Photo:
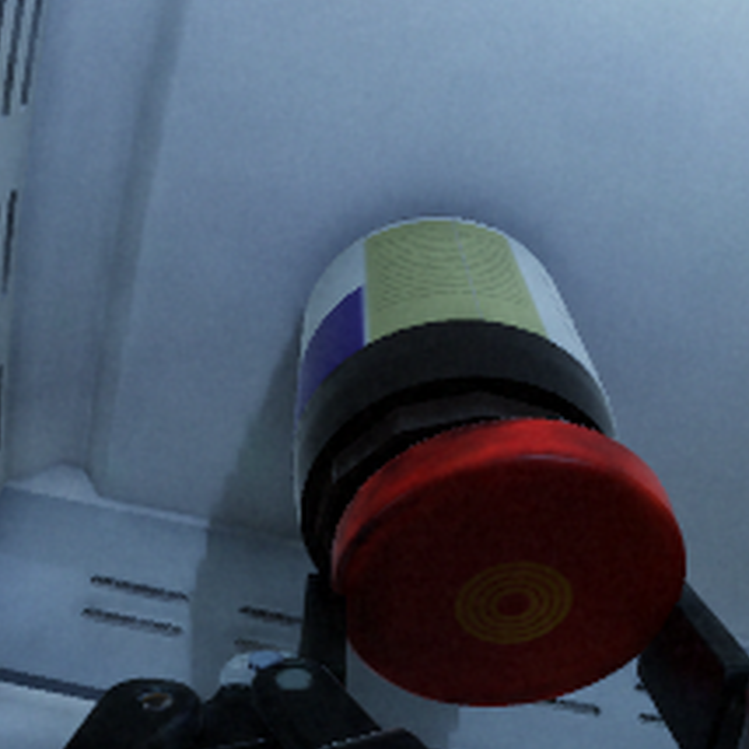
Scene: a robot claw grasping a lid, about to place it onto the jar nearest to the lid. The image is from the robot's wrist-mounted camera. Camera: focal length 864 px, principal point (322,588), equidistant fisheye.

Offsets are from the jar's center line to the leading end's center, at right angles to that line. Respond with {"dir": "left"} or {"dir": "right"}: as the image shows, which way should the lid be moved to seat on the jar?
{"dir": "left"}

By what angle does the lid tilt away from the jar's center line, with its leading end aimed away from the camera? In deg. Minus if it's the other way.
-2

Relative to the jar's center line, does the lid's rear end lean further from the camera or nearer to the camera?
Further
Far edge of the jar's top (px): (486,645)
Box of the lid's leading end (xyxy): [331, 417, 673, 669]
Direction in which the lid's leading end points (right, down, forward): [0.02, -0.72, 0.69]
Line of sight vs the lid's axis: 45°
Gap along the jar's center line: 4.5 mm
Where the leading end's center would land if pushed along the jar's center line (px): (502,544)
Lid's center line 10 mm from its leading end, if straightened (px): (512,599)
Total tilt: 2°
